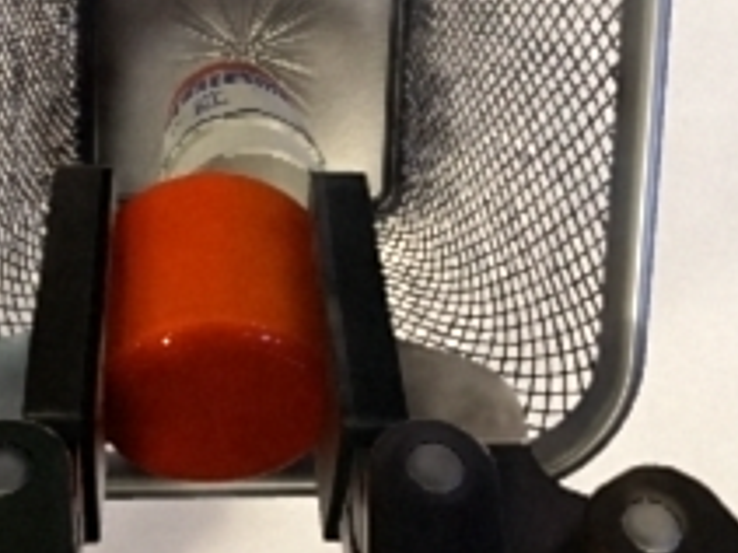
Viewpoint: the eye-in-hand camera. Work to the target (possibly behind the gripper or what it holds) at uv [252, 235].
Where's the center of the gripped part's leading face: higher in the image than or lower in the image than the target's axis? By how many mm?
Lower, 0.1 mm

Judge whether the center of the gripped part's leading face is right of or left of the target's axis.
Left

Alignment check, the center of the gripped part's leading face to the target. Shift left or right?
Right

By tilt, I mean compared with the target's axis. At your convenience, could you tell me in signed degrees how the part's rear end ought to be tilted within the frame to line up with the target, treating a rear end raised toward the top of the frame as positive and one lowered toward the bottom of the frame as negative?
+29°

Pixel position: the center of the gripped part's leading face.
[212, 255]

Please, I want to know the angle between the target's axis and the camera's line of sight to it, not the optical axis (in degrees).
14 degrees

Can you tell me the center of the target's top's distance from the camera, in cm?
15.9 cm

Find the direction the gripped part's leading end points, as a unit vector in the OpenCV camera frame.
[-0.06, -0.62, 0.78]

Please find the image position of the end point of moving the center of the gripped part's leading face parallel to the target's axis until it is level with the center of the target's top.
[211, 237]

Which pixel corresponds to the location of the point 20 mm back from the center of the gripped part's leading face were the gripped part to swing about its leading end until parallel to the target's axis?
[214, 302]
